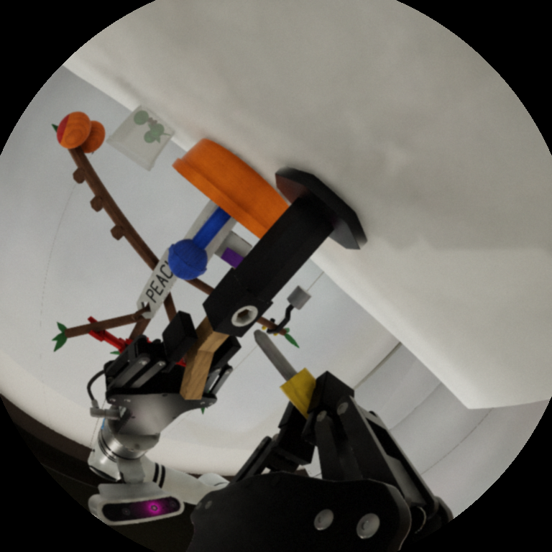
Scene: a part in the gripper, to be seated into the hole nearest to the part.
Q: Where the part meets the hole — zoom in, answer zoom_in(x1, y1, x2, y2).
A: zoom_in(200, 290, 300, 390)
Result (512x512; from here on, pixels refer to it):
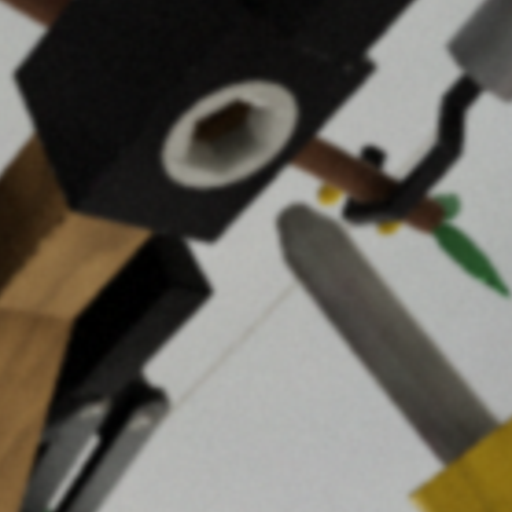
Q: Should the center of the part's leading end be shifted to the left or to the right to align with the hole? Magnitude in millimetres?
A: 1 mm left
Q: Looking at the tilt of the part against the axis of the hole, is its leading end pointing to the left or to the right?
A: left
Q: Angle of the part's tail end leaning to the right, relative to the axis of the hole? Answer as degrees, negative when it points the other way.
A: 4
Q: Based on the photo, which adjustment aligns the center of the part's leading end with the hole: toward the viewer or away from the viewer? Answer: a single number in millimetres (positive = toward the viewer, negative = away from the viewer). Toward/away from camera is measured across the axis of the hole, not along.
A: 4
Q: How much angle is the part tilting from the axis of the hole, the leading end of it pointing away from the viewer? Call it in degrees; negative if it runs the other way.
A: -15
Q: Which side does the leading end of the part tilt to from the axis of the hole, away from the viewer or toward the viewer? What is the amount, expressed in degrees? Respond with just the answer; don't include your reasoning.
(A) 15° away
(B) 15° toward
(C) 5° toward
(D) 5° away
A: B
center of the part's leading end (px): [287, 210]
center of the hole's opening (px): [231, 136]
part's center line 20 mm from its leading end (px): [417, 376]
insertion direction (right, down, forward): [-0.51, -0.56, 0.65]
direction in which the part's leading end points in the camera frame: [-0.61, -0.68, 0.42]
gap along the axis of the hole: 8 mm
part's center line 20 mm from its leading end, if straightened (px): [395, 375]
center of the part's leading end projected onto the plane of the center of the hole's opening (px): [252, 155]
